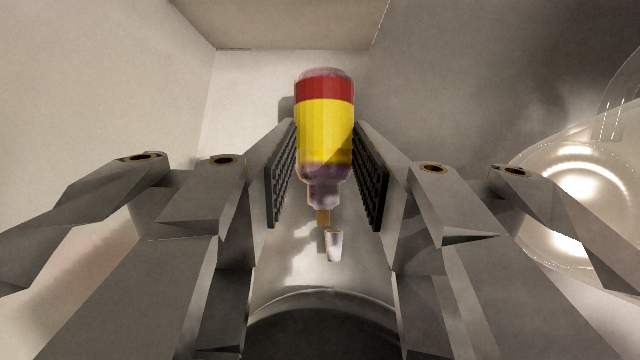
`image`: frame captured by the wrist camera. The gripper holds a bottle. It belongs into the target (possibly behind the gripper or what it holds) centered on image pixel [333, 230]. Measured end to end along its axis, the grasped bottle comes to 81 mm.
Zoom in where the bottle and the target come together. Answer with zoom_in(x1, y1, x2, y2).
zoom_in(270, 160, 370, 260)
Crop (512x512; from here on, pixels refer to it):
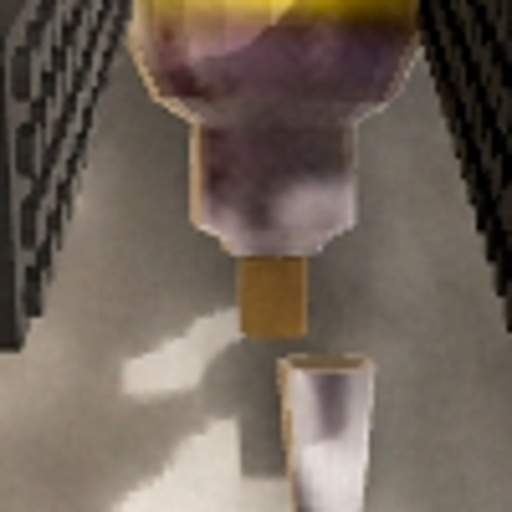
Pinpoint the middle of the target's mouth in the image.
(326, 362)
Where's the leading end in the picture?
(272, 331)
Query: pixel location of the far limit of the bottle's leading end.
(273, 324)
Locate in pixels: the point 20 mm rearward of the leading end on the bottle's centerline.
(273, 145)
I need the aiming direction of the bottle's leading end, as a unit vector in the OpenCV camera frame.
[-0.01, 1.00, 0.01]
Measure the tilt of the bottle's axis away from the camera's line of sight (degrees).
79 degrees
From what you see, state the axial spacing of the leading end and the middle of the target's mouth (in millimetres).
3.9 mm
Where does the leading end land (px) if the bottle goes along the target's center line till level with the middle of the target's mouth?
(272, 368)
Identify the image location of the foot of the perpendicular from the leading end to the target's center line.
(326, 326)
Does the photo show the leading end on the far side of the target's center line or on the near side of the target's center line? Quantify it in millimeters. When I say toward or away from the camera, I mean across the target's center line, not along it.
Unclear from this view: somewhere between 10.0 mm to the near side and 2.0 mm to the far side. A closer look or another angle would help.
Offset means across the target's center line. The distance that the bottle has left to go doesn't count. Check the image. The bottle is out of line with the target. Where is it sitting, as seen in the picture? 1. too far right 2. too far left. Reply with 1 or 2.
2
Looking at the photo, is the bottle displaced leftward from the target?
Yes
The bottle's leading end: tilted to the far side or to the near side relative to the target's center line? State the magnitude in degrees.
far side, 1 degree
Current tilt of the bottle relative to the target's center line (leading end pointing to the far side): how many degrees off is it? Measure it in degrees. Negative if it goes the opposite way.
1
